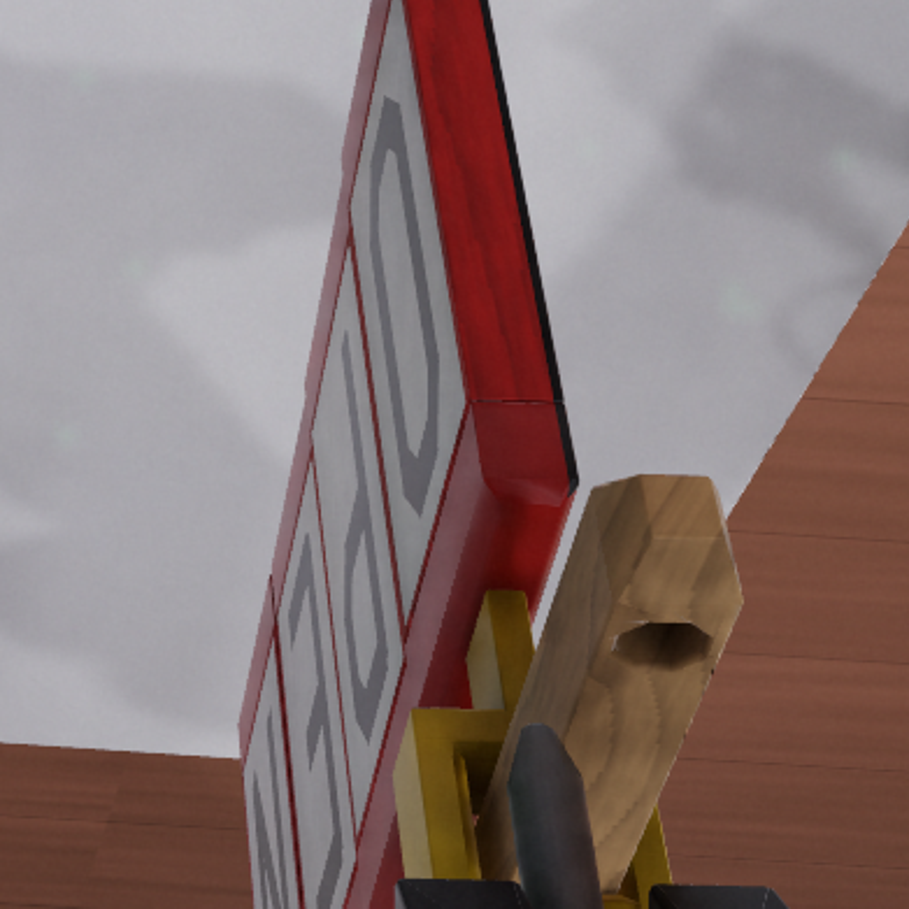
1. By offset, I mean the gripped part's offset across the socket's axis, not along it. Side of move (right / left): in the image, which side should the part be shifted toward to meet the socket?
Right
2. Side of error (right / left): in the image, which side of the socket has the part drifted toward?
Left
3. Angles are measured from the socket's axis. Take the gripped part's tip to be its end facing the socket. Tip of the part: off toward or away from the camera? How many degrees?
Toward, 4°
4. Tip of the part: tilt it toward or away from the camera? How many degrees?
Away, 4°
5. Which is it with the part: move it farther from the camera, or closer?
Move it closer to the camera, 6.9 mm.
